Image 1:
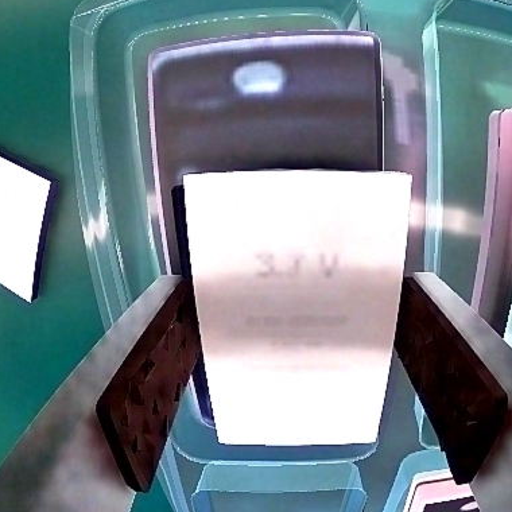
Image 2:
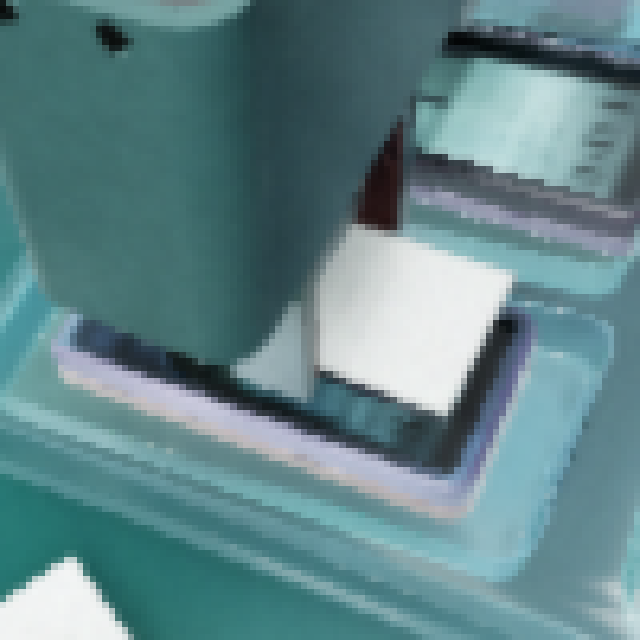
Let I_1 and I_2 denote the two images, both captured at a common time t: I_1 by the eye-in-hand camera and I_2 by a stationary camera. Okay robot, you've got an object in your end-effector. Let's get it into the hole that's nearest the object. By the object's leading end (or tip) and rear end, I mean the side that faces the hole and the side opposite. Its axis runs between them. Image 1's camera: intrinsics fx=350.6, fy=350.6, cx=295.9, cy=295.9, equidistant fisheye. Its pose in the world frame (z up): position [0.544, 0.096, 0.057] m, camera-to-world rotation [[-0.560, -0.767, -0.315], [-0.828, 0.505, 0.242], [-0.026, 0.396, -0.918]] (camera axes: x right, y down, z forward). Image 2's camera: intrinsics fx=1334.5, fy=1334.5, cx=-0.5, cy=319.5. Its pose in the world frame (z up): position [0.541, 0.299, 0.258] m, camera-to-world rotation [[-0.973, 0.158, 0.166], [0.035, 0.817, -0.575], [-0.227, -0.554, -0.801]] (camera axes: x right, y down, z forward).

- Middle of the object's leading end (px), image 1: (297, 326)
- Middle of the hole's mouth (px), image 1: (273, 320)
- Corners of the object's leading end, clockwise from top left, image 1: (189, 172), (405, 172), (372, 430), (221, 431)
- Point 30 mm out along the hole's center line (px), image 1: (259, 400)
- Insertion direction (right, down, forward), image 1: [0.03, -0.40, 0.92]
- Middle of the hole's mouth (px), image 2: (342, 349)
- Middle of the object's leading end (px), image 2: (339, 304)
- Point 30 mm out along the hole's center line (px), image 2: (339, 276)
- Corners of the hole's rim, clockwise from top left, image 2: (246, 240), (520, 321), (454, 476), (171, 376)
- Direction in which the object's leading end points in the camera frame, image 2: [0.20, 0.58, 0.79]
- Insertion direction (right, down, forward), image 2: [0.23, 0.55, 0.80]
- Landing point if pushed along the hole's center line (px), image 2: (340, 325)
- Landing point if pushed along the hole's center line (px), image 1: (298, 309)

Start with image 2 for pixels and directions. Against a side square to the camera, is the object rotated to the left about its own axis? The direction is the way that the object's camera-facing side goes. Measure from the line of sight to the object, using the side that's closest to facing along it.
Yes

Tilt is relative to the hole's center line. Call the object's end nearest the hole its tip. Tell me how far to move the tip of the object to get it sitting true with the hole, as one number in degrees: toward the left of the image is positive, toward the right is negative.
-2°

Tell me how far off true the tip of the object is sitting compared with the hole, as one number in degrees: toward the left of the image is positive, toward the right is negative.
2°

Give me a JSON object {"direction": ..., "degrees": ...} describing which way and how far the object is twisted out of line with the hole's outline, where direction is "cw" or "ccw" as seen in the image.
{"direction": "cw", "degrees": 2}

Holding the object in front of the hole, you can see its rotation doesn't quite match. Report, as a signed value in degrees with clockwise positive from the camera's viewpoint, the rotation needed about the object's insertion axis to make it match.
-2 degrees

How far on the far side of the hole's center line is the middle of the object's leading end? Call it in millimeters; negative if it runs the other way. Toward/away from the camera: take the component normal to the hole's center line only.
7

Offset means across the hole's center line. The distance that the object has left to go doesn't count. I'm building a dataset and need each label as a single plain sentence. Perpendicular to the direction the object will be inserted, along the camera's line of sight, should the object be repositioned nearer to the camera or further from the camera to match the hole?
It should be repositioned nearer to the camera.

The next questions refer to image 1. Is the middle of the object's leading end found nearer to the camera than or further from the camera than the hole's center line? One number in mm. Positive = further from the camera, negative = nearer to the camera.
-4

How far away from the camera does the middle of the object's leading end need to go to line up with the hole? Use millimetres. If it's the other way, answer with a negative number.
4
